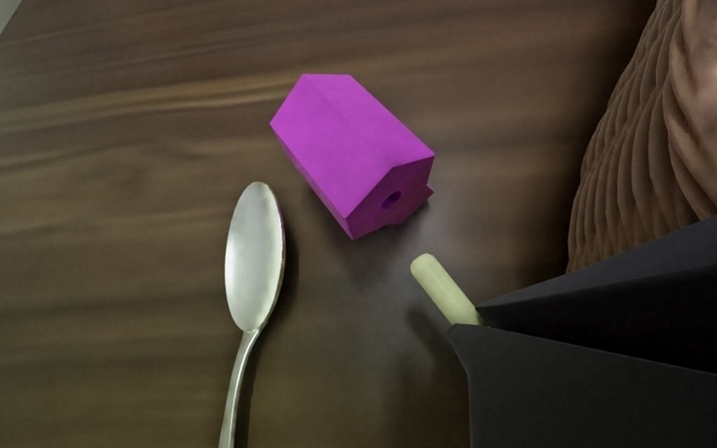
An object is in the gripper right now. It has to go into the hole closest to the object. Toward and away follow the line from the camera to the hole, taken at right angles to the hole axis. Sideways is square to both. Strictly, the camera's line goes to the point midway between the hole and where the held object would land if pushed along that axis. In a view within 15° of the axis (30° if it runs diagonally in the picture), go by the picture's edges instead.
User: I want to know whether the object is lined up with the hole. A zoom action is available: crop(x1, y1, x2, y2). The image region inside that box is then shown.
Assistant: crop(340, 190, 500, 350)
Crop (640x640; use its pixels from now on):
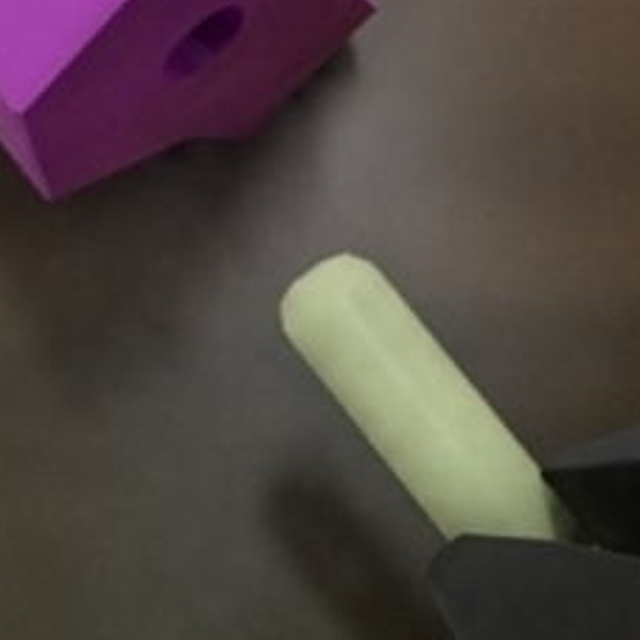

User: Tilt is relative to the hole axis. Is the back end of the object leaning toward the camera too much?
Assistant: No

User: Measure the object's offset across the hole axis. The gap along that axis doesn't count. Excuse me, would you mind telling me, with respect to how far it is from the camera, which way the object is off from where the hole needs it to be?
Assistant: Too near the camera

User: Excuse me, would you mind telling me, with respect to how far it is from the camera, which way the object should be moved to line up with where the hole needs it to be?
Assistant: Farther from the camera

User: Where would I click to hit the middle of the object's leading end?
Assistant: (308, 273)

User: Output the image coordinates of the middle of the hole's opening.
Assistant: (203, 44)

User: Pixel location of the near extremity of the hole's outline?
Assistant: (192, 28)

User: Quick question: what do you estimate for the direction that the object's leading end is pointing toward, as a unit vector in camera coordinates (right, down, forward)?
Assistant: [-0.58, -0.77, 0.27]

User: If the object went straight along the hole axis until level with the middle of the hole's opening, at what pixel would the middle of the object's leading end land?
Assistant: (141, 79)

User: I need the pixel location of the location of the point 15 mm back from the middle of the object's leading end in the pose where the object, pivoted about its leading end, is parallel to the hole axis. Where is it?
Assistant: (470, 461)
